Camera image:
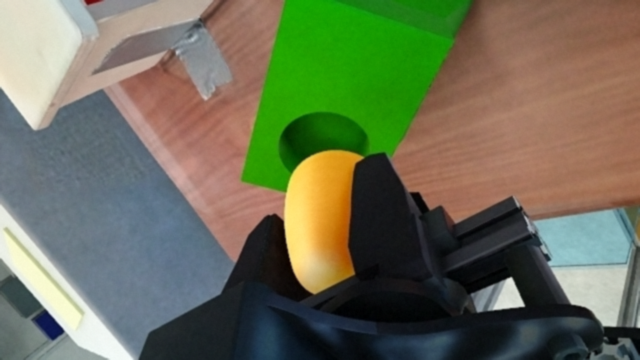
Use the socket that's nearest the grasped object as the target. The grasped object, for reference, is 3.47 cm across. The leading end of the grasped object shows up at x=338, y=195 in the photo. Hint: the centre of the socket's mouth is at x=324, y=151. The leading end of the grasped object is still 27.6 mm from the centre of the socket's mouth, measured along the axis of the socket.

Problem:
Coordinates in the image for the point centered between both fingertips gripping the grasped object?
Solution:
x=331, y=206
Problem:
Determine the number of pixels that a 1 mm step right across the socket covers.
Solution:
2.5
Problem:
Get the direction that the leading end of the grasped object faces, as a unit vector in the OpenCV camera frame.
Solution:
[0.12, -0.48, 0.87]
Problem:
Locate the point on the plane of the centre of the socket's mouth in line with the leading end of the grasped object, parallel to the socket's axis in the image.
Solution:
x=339, y=146
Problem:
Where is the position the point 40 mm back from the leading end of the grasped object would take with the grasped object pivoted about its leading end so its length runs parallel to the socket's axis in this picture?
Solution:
x=336, y=296
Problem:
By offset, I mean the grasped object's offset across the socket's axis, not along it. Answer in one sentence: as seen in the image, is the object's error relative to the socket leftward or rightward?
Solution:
Its error is rightward.
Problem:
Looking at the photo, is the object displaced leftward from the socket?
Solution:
No
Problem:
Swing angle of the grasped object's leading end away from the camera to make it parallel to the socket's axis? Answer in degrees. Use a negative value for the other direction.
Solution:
-12
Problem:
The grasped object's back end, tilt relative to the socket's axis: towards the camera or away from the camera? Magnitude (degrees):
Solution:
Towards, 12°
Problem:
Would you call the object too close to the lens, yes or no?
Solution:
Yes
